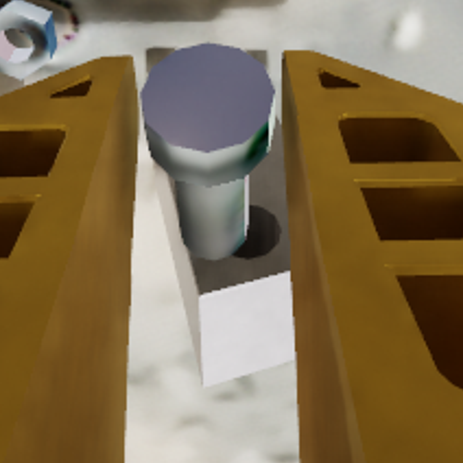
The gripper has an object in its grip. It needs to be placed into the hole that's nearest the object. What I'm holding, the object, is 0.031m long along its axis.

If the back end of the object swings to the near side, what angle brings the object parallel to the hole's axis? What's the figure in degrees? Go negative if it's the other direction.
-16.3
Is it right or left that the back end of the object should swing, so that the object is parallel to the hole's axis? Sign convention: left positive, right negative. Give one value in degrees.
0.3
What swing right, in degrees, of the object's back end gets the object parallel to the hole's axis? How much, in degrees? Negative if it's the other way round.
-0.3
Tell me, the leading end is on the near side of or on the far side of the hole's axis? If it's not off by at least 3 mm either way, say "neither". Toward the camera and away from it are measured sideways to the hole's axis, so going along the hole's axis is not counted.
Near side
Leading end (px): (213,224)
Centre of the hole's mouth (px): (247,230)
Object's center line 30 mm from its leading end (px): (208,97)
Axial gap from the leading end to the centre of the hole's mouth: 14 mm
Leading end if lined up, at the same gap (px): (245,166)
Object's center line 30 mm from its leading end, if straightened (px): (207,56)
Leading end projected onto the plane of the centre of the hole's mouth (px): (216,294)
